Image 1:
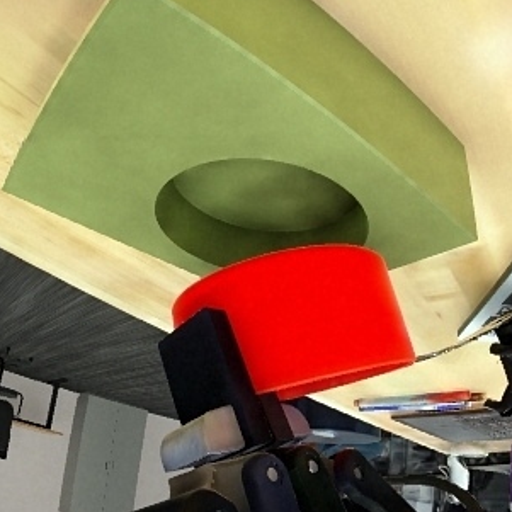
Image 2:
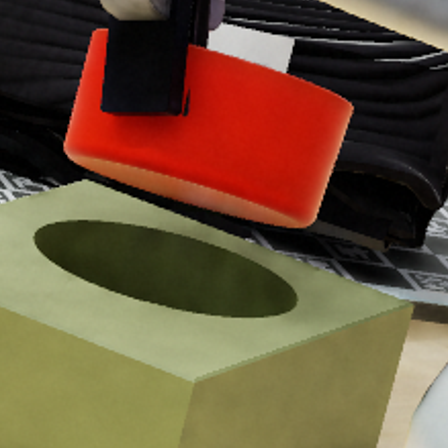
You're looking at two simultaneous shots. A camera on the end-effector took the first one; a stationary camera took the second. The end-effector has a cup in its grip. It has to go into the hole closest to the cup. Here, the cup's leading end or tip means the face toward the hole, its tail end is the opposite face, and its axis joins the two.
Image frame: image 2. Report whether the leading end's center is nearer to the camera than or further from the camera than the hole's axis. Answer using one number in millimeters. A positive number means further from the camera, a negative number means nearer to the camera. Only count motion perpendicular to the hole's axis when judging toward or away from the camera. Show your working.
Image 2: leading end at (186, 192), hole at (165, 268)
Image 1: leading end at (277, 285), hole at (260, 227)
Let g be the gap along the axis, d the offset away from image 2's camera, and s the offset to the right in image 2
s ≈ 0.4 mm
In image 2 it looks 21.3 mm out along the axis: 0.96 g + 0.27 d = 21.3
In image 1 it looks 8.0 mm across the axis (right is positive): 0.98 d - 0.22 s = 8.0
Solving: g = 19.9 mm, d = 8.3 mm
Answer: 8.3
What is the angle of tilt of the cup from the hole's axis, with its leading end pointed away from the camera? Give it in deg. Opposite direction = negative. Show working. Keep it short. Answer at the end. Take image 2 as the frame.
If it were straight, the cup would be seen about 75° from end-on
It's seen about 95° from end-on
Its tail end leans 95 - 75 = 20° further from the camera, so its leading end points nearer to the camera
Answer: -20
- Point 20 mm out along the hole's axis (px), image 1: (253, 280)
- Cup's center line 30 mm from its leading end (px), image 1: (299, 375)
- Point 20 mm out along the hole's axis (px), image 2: (183, 199)
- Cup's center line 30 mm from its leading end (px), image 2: (218, 86)
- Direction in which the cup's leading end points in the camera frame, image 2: [-0.29, 0.95, -0.08]
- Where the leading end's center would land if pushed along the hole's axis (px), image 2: (169, 260)
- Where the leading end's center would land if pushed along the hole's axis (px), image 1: (283, 234)
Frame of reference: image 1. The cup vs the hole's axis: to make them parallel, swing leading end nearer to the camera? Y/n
No
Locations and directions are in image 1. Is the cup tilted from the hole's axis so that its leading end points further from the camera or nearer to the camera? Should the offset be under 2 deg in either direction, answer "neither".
Nearer
